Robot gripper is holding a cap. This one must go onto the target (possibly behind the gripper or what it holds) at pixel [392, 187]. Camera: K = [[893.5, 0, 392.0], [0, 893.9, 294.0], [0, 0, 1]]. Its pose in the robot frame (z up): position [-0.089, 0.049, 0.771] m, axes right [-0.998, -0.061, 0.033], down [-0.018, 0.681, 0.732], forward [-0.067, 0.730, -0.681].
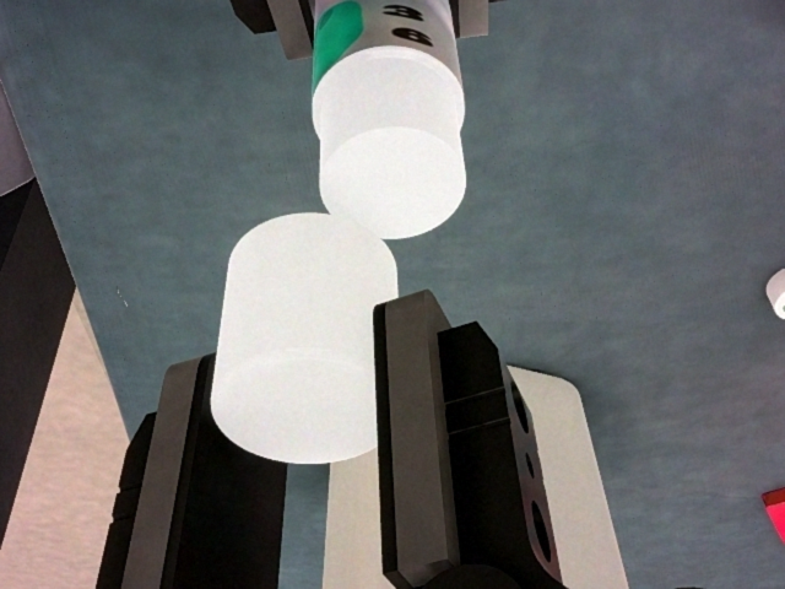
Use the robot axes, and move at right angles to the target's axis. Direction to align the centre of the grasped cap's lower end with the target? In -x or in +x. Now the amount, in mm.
-x, 10.8 mm
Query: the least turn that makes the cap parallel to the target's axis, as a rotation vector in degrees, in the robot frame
[0, 0, 0]
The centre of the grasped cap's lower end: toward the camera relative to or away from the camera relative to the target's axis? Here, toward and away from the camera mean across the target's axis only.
away
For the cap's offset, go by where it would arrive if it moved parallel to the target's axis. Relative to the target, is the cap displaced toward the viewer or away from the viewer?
Away from the viewer
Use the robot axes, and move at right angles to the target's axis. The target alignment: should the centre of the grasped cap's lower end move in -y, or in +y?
-y
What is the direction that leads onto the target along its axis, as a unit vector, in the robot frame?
[0.00, 0.00, -1.00]
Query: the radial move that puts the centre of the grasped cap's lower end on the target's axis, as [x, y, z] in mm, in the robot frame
[-10.8, -10.6, 0.0]
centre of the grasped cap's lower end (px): [313, 274]
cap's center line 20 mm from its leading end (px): [308, 389]
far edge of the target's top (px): [390, 241]
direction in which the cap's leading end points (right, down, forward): [-0.03, -0.73, 0.68]
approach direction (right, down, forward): [-0.03, -0.73, 0.68]
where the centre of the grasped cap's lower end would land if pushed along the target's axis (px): [314, 241]
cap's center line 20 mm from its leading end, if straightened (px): [308, 389]
